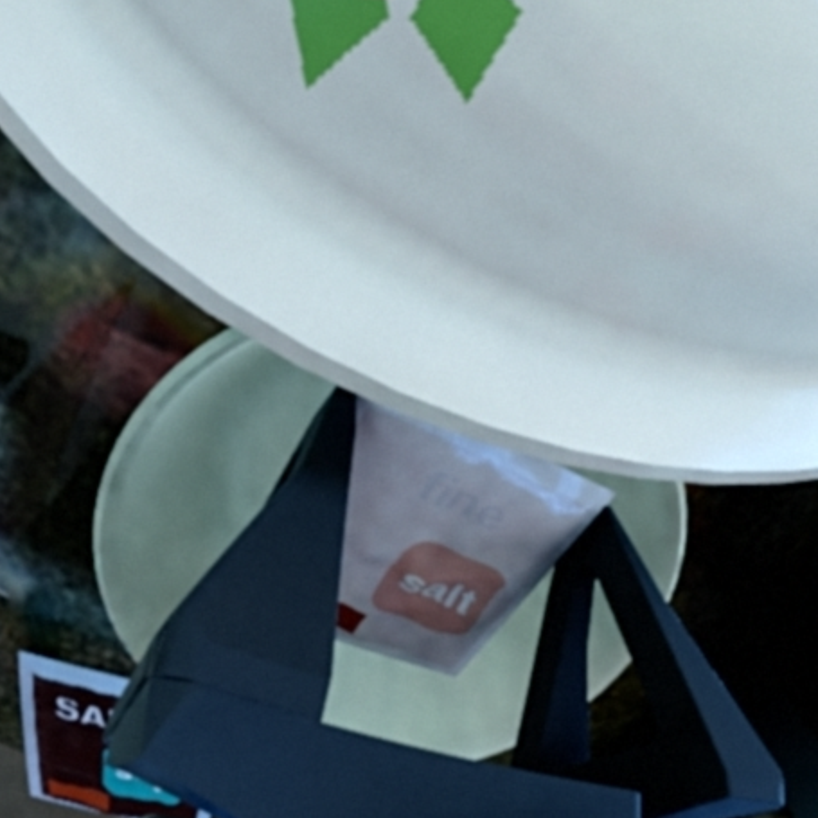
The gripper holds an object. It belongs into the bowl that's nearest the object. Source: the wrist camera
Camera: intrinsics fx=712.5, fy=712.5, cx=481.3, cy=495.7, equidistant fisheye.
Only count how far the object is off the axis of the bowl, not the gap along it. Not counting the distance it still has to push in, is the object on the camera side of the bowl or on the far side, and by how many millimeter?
On the camera side, 20.9 mm.

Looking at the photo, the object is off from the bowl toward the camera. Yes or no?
Yes

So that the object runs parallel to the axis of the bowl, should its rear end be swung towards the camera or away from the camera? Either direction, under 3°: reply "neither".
Towards

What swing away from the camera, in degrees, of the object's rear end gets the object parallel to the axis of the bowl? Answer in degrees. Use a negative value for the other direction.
-5

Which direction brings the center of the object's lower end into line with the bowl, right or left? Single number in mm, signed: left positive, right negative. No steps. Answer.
5.7

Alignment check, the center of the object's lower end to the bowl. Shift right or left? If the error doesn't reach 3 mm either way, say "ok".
Left

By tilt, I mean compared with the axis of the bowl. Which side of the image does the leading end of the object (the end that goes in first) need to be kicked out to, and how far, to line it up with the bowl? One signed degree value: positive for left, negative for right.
2°

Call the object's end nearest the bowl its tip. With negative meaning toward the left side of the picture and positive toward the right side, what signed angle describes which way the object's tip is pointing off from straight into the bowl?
+2°
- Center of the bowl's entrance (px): [397, 593]
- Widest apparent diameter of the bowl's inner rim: 572 px
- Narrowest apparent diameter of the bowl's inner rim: 464 px
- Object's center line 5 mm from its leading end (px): [417, 567]
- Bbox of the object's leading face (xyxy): [231, 370, 616, 677]
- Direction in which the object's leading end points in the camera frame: [-0.14, -0.60, 0.79]
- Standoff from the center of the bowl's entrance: 11.7 mm
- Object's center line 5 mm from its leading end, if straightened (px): [417, 565]
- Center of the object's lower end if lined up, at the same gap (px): [401, 622]
